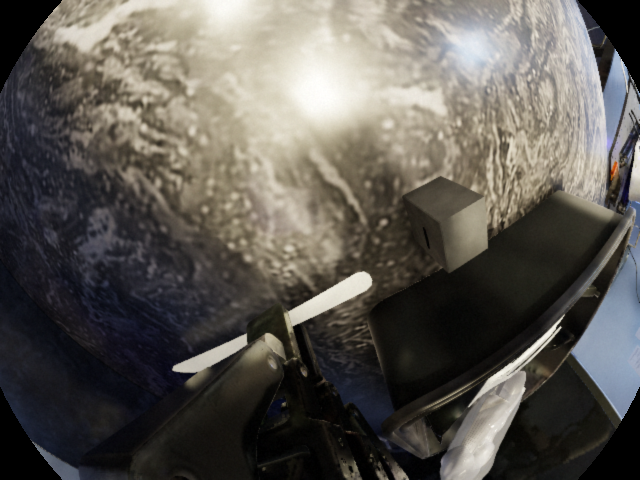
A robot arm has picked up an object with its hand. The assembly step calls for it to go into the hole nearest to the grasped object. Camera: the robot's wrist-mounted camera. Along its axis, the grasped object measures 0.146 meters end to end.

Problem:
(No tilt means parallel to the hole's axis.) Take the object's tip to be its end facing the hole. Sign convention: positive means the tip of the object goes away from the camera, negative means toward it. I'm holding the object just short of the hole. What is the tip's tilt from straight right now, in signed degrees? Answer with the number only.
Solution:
-5
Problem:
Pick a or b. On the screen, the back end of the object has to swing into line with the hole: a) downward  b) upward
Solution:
b
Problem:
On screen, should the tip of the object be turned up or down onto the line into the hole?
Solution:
down
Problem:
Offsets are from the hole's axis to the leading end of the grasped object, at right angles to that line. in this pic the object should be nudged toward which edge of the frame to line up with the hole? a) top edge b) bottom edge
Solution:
a
